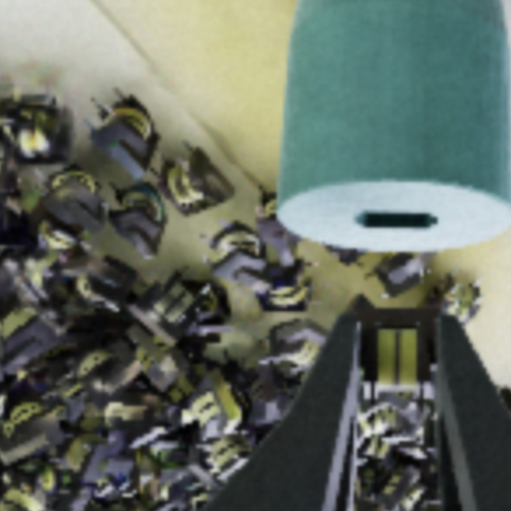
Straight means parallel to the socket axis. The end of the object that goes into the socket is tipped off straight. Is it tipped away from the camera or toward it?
away
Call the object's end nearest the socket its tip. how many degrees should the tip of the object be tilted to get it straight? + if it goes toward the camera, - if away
+8.2°
